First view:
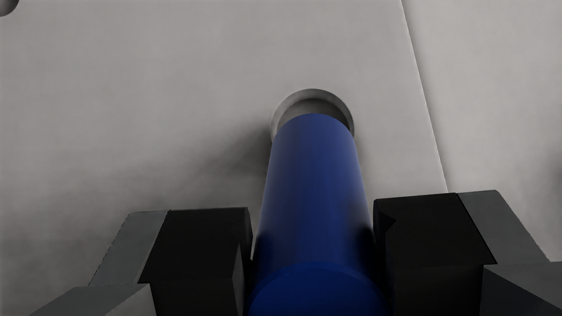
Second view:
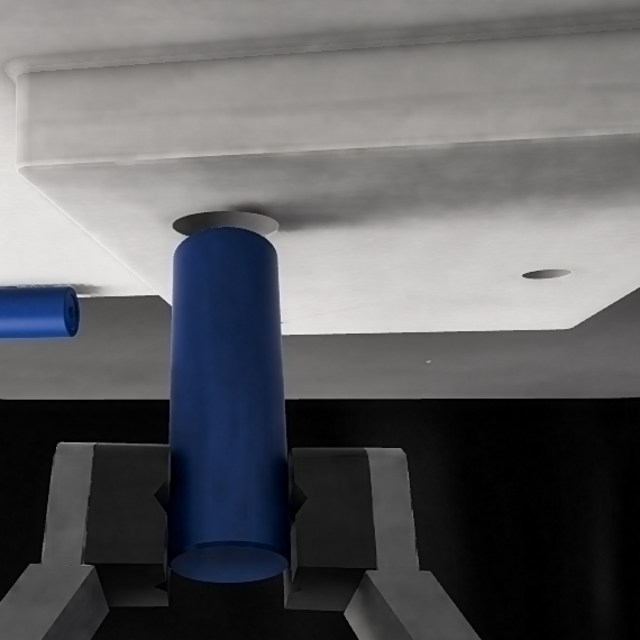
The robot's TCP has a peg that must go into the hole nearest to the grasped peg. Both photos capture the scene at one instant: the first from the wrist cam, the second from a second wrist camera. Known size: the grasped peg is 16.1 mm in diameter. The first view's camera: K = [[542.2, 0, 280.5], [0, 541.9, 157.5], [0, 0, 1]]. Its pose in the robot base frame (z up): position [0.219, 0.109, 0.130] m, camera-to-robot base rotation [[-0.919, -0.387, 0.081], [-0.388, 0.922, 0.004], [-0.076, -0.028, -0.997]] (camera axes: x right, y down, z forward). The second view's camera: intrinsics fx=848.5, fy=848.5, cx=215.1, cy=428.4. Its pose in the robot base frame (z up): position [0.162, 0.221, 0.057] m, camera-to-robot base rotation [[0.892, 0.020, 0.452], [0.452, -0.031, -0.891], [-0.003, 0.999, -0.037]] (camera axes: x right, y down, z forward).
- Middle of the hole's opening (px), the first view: (311, 130)
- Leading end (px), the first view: (313, 152)
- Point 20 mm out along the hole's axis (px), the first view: (309, 120)
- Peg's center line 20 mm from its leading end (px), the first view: (314, 201)
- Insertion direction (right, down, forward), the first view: [0.08, 0.03, 1.00]
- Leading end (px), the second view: (225, 259)
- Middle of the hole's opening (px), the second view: (225, 227)
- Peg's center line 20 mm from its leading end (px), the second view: (226, 370)
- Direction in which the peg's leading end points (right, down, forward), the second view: [-0.01, -0.89, 0.45]
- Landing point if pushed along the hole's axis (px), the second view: (225, 218)
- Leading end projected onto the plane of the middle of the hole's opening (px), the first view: (313, 153)
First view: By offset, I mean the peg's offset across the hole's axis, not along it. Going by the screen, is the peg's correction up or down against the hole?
The correction is up on the screen.
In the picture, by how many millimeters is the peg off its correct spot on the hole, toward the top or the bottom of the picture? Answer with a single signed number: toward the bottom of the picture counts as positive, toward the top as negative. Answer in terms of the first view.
+4.8 mm
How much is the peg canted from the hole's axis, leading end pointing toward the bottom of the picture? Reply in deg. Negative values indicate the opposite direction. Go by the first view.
-25
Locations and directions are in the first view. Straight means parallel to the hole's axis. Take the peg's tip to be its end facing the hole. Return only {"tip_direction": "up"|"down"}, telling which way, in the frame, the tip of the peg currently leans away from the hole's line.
{"tip_direction": "up"}
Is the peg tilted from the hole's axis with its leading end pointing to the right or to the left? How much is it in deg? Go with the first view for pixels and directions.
1° left
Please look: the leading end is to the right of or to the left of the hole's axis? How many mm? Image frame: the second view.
0.0 mm
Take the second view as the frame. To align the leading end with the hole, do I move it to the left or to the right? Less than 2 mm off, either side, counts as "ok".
ok
